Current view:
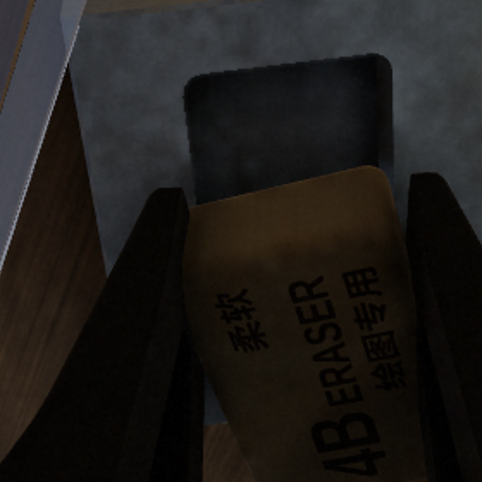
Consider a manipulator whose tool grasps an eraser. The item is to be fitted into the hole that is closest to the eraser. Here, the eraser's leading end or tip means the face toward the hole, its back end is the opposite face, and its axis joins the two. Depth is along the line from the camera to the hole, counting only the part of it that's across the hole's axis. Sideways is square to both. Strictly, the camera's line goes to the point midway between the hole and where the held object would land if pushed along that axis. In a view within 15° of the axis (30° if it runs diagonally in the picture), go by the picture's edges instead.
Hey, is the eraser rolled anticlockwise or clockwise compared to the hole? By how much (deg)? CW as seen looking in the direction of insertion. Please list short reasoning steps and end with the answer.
Across its leading end, its midline runs from (223, 329) to (417, 288)
Matched to the hole, that would run from (219, 313) to (419, 305)
So it's rolled about 13° anticlockwise
=> anticlockwise, 13 degrees
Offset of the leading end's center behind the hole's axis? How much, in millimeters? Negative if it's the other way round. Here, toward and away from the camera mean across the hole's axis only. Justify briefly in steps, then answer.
Leading end at (318, 309), hole at (297, 212)
Gap along the axis ≈ 12.0 mm
Pushed straight in, it lands at (301, 263)
Its miss has a component of 49.6 px away from the viewer
Scale that way ≈ 6.6 px/mm
Offset = 49.6 / 6.6 = 7.5 mm
=> 7.5
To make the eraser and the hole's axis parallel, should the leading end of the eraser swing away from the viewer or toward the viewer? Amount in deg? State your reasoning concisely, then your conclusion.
Leading end at (318, 309)
10 mm back along its center line: (320, 364)
If it were straight, that would be at (335, 354)
The difference has a component of 5.6 px away from the viewer
At about 7.07 px/mm, that's 5.6 / 7.07 = 0.8 mm
Its back end leans asin(0.8 / 10) = 5° that way, so its leading end points toward the viewer
=> away, 5 degrees
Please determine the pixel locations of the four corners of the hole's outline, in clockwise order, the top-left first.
(180, 76), (392, 51), (396, 326), (214, 352)
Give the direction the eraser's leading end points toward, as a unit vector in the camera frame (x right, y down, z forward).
[0.02, -0.59, 0.80]
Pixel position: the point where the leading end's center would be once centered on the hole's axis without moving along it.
(315, 254)
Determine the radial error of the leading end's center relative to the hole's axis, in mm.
7.8 mm
